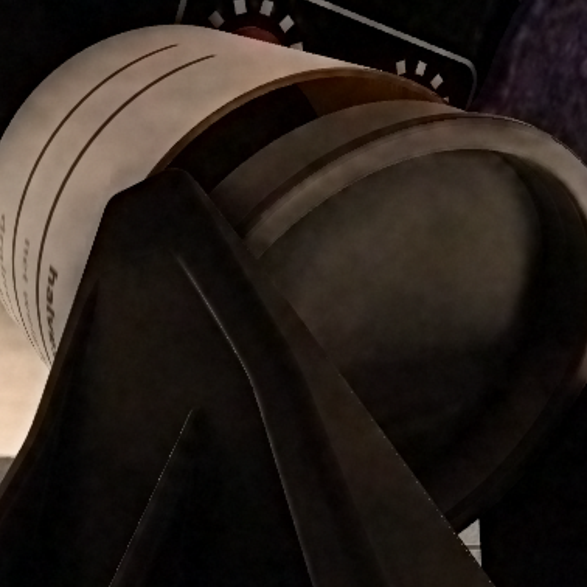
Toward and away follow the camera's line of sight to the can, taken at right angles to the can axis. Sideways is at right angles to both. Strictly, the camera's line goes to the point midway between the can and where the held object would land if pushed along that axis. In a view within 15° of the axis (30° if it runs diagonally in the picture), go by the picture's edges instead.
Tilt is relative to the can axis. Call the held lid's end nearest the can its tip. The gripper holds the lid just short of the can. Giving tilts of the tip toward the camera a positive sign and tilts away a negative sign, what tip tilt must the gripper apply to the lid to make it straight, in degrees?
-5.0°
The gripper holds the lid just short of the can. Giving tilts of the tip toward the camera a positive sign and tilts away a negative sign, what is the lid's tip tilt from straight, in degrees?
+5.0°
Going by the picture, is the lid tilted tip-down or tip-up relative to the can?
tip-up
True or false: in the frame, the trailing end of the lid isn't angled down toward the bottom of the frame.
False
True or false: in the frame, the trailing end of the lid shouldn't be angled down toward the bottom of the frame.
True
